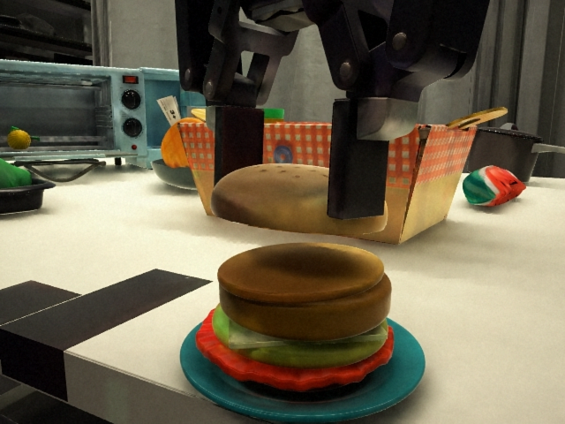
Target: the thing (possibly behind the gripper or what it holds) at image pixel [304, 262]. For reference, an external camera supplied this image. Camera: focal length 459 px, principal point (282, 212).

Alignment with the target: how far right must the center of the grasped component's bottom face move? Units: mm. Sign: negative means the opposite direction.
2.9

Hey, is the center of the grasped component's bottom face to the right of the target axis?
No

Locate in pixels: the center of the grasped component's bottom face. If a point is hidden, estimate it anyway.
(297, 219)

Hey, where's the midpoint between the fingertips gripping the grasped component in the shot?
(288, 216)

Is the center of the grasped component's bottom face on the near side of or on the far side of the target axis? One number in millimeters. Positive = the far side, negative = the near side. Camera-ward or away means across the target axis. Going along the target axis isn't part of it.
3.6

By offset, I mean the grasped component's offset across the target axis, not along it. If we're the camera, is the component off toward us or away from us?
away from us

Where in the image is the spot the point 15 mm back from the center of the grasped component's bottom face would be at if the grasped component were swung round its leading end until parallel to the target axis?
(298, 182)

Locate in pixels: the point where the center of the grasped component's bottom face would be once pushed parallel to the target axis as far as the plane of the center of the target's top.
(297, 259)

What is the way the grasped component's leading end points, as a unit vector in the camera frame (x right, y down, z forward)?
[-0.09, 0.99, 0.12]

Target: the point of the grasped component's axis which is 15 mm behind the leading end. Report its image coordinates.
(301, 181)

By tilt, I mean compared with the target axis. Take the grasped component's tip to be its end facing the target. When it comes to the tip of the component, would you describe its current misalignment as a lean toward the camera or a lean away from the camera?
Toward

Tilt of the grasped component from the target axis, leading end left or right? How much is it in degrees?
5 degrees left

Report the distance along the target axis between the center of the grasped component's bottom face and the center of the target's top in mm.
16.5 mm
